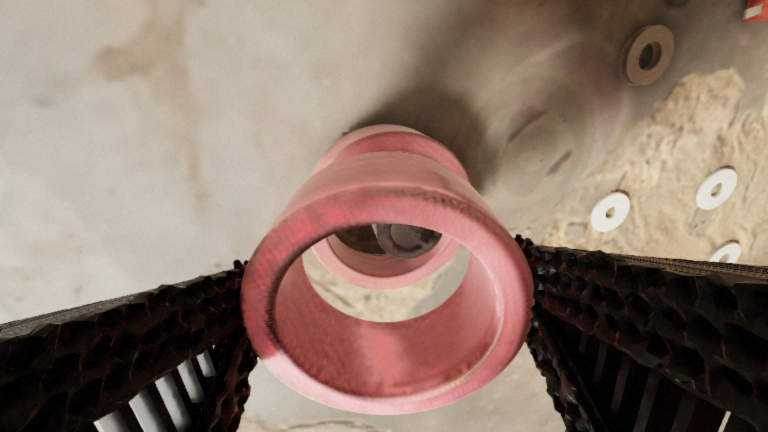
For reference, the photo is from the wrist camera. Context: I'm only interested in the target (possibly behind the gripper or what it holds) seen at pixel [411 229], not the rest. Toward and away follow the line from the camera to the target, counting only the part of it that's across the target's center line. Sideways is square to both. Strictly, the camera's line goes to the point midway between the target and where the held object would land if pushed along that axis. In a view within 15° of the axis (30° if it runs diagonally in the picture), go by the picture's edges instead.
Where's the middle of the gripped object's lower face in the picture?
[386, 257]
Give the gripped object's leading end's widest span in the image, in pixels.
219 px
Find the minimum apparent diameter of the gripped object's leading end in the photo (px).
186 px
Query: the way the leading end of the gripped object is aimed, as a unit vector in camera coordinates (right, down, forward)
[-0.01, -0.43, 0.90]
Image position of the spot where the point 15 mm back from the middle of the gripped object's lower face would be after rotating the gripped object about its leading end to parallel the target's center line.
[397, 285]
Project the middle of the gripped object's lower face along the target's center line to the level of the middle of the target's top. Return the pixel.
[374, 229]
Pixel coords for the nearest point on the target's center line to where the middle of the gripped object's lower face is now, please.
[429, 257]
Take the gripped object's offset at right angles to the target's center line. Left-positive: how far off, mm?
12.8 mm
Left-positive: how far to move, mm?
-12.8 mm
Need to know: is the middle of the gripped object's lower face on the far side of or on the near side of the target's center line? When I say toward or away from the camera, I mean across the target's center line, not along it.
near side
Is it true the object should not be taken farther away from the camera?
No
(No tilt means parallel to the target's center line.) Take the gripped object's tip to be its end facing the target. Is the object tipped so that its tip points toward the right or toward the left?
Its tip points toward the right.
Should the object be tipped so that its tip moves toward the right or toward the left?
Its tip should move toward the left.
